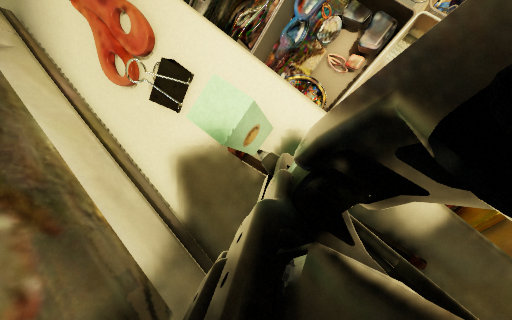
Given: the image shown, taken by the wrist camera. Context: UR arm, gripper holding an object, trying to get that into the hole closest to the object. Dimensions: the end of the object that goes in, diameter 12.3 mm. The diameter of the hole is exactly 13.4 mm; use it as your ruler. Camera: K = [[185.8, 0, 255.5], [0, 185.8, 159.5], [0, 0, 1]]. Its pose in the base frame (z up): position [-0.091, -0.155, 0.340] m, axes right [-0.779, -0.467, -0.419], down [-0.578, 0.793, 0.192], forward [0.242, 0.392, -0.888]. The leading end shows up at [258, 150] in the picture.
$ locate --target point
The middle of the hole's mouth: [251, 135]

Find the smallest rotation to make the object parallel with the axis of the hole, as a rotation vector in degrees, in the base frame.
[0, -11, 1]
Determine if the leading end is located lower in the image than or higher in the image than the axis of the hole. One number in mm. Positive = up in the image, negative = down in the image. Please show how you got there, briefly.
Leading end at [258, 150], hole at [251, 135]
Gap along the axis ≈ 7.6 mm
Pushed straight in, it lands at [248, 143]
Its miss has a component of 8.2 px down in the image
Scale that way ≈ 1.6 px/mm
Offset = 8.2 / 1.6 = 5.1 mm
So: -5.1
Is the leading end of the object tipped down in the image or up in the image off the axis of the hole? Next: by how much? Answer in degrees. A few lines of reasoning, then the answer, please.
Leading end at [258, 150]
50 mm back along its center line: [323, 207]
If it were straight, that would be at [327, 200]
The difference has a component of 6.7 px down in the image
At about 1.84 px/mm, that's 6.7 / 1.84 = 3.6 mm
Its rear end leans asin(3.6 / 50) = 4° that way, so its leading end points up in the image
So: 4° up
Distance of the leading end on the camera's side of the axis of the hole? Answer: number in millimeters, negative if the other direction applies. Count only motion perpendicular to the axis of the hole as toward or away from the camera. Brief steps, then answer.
Leading end at [258, 150], hole at [251, 135]
Gap along the axis ≈ 7.6 mm
Pushed straight in, it lands at [248, 143]
Its miss has a component of 2.3 px farther from the camera
Scale that way ≈ 0.52 px/mm
Offset = 2.3 / 0.52 = 4.4 mm
So: -4.4
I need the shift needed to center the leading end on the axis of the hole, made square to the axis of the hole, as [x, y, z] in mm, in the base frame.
[0.0, -6.3, 2.3]
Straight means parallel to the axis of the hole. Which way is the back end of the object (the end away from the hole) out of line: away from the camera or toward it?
Toward it
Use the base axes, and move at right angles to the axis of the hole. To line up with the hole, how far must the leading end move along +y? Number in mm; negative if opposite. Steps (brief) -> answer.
Move down in the image ≈ -5.2 mm, along [0.00, 0.94, 0.34]
Move farther from the camera ≈ -4.3 mm, along [0.00, 0.34, -0.94]
y: -5.2 × 0.94 + -4.3 × 0.34 = -6.4 mm
So: -6.4
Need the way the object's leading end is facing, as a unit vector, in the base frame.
[0.98, -0.01, -0.19]
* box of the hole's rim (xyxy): [244, 126, 258, 144]
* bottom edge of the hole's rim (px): [245, 144]
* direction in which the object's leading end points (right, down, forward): [-0.68, -0.61, 0.40]
